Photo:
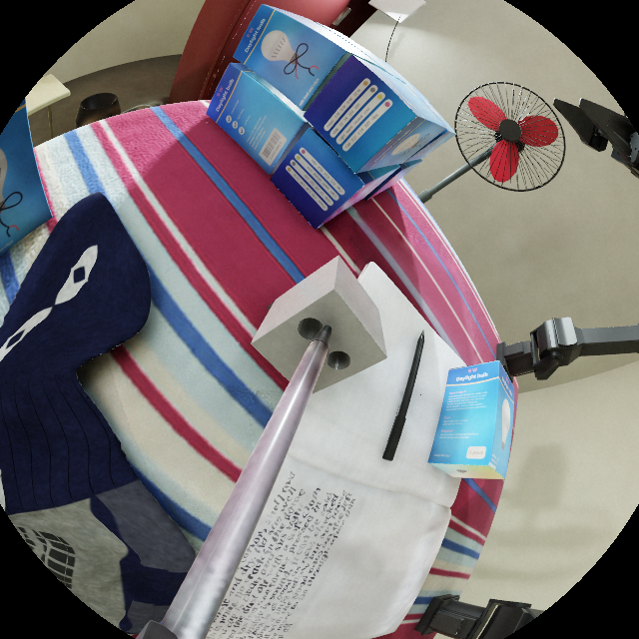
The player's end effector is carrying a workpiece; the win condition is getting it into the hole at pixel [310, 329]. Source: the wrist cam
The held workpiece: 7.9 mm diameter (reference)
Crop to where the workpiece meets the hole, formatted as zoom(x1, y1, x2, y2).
zoom(270, 300, 390, 420)
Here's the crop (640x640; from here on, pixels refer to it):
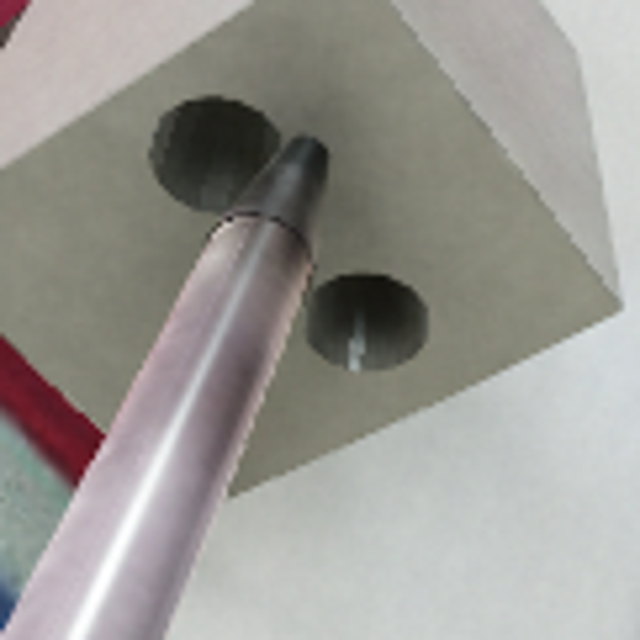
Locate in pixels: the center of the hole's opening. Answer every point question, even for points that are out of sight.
(217, 157)
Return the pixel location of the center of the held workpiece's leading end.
(308, 151)
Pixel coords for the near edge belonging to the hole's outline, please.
(228, 97)
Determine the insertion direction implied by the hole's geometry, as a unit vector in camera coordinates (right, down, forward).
[0.11, -0.51, 0.86]
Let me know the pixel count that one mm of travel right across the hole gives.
12.2
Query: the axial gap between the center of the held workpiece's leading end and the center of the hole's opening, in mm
1.0 mm
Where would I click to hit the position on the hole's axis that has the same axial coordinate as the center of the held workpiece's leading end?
(215, 164)
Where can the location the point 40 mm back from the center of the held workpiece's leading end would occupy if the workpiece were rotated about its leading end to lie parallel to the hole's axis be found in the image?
(248, 529)
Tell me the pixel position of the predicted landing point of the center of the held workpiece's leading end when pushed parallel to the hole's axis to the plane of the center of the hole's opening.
(309, 144)
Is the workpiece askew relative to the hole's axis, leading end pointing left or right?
right
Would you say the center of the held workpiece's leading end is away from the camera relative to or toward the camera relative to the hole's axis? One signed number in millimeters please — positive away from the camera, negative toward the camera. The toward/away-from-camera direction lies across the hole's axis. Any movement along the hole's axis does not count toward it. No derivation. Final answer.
-3.0
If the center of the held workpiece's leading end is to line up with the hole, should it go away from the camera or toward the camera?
away
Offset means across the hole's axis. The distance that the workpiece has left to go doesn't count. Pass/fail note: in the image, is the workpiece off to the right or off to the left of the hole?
Off to the right
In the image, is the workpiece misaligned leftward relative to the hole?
No
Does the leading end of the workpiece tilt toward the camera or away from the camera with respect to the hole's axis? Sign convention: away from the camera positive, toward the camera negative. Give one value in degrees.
3.5
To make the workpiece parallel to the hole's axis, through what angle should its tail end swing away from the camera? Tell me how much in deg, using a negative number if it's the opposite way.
3.5
